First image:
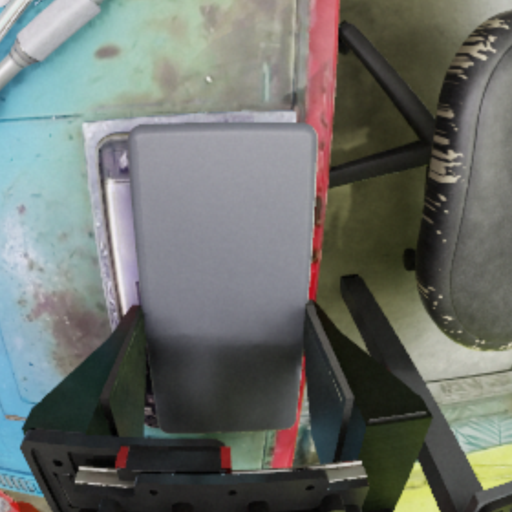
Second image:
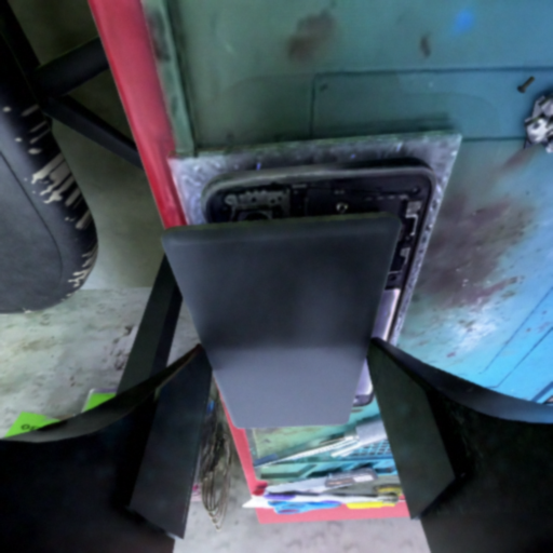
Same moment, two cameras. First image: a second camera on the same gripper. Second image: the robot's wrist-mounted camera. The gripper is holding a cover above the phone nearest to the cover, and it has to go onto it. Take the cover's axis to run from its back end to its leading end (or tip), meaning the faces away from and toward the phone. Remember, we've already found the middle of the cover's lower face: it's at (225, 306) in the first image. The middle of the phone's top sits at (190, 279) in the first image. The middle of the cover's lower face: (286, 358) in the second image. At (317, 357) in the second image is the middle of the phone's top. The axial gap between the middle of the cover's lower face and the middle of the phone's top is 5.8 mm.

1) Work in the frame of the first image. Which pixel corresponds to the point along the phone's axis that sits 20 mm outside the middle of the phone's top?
(186, 303)
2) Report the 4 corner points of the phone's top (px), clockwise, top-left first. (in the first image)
(103, 181), (266, 175), (264, 360), (130, 362)
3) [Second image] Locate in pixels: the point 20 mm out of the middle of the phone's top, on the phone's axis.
(323, 396)
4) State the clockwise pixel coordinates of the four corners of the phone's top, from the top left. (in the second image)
(236, 301), (403, 288), (372, 395), (260, 403)
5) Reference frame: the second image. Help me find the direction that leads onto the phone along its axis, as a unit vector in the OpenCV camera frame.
[-0.04, -0.69, 0.72]
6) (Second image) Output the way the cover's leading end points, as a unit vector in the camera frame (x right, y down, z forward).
[-0.02, -0.71, 0.71]
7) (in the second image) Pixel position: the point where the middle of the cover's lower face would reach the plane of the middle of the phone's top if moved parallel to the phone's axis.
(286, 347)
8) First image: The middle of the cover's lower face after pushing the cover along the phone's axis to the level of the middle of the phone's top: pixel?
(225, 299)
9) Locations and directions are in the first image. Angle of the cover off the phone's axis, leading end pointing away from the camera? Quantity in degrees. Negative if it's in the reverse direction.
1
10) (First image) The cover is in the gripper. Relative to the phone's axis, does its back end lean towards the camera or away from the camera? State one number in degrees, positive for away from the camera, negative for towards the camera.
-1
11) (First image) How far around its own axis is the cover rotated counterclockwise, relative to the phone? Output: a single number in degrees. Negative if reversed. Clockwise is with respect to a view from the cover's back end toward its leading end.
-1
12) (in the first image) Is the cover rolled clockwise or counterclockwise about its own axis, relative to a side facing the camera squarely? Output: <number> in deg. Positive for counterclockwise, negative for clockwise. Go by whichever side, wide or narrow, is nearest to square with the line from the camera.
-1
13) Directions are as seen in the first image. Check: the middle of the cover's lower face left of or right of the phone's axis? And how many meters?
right, 0.0160 m
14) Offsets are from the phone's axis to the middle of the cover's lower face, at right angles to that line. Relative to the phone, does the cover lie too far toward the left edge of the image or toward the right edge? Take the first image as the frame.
It lies too far toward the right edge.
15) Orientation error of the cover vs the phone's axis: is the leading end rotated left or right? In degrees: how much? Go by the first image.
left, 1°
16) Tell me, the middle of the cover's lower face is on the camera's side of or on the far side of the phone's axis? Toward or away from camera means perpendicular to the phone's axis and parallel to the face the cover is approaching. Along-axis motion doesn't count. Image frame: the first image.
far side
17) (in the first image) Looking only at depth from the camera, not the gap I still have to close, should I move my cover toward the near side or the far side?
Toward the near side.
